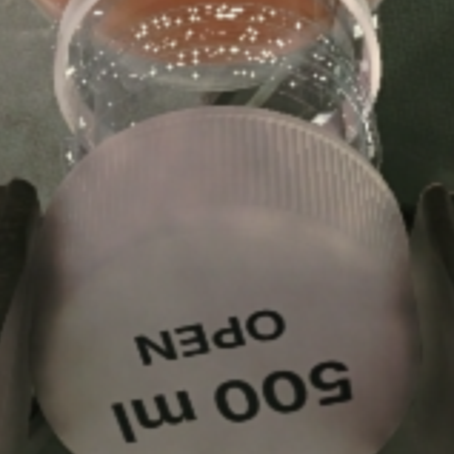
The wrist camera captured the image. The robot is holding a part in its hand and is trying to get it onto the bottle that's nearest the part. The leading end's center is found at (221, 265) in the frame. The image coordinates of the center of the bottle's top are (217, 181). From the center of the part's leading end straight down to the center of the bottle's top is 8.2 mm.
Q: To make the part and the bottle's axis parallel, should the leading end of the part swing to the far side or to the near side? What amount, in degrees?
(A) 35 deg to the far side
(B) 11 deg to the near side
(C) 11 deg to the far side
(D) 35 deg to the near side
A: B
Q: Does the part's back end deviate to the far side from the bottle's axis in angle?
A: No
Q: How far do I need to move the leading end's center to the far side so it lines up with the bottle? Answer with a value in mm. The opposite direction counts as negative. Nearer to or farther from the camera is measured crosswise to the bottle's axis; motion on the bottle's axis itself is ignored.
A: -1.6
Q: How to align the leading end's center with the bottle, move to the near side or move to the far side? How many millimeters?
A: Near side, 1.6 mm
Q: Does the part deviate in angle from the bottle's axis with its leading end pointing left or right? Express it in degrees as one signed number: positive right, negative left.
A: 0
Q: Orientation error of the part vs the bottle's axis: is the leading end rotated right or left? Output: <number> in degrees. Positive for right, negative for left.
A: 0
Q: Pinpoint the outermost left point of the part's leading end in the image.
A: (37, 271)
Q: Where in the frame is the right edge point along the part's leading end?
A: (407, 259)
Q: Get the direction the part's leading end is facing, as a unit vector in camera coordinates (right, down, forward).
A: [0.02, -0.58, 0.82]
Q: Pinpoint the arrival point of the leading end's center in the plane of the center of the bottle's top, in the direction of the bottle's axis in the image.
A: (219, 195)
